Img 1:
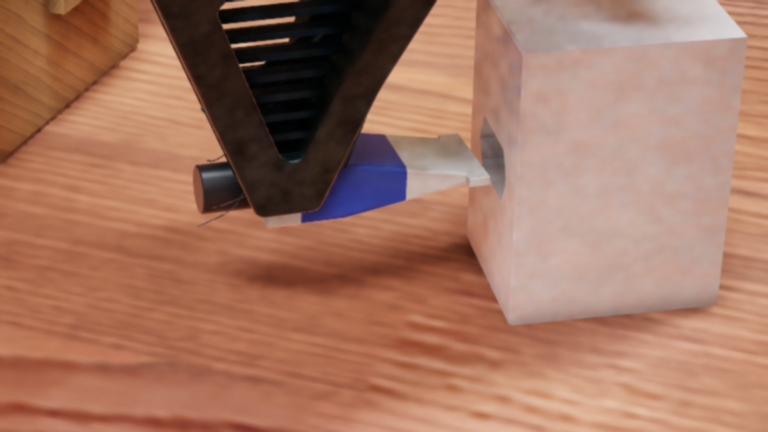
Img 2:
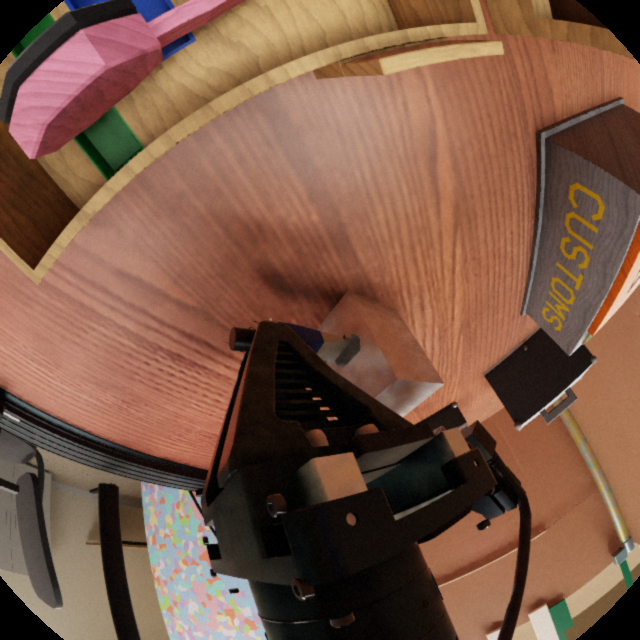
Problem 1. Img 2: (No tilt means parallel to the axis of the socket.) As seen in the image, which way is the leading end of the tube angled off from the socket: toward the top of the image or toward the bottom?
top
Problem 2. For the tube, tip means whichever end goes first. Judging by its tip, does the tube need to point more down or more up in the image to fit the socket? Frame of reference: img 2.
down
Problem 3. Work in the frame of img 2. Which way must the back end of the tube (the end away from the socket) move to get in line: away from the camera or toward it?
Toward it
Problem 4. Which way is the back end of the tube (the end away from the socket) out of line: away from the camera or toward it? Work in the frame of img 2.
Away from the camera
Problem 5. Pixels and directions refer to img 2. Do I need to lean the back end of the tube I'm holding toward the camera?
Yes.
